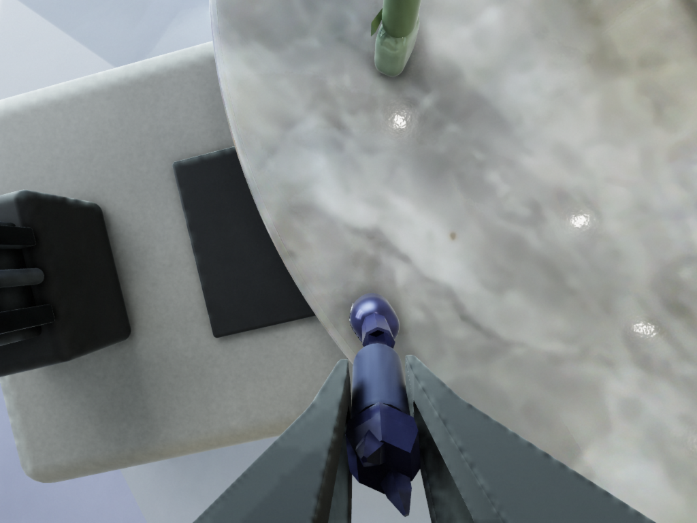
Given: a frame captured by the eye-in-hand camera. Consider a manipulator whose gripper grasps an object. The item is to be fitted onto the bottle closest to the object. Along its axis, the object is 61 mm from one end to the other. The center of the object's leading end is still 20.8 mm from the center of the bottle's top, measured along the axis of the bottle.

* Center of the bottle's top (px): (378, 343)
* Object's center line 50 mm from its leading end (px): (383, 453)
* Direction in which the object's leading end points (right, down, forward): [0.05, -0.16, 0.99]
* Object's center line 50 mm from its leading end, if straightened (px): (384, 429)
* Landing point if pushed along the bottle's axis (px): (375, 351)
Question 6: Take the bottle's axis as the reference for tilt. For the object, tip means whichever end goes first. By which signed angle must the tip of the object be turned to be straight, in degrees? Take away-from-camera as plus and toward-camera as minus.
+8°
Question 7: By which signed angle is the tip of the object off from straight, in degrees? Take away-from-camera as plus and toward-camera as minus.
-8°
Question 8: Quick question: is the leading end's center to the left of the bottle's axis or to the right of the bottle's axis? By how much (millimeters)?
Left, 2.0 mm
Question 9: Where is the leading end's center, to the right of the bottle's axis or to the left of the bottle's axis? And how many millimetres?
Left, 2.0 mm
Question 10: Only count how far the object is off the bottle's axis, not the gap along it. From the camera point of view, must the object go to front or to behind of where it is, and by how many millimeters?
To front, 3.7 mm
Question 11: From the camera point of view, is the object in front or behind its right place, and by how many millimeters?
Behind, 3.7 mm
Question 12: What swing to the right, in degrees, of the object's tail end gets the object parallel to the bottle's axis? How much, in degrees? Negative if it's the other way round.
1
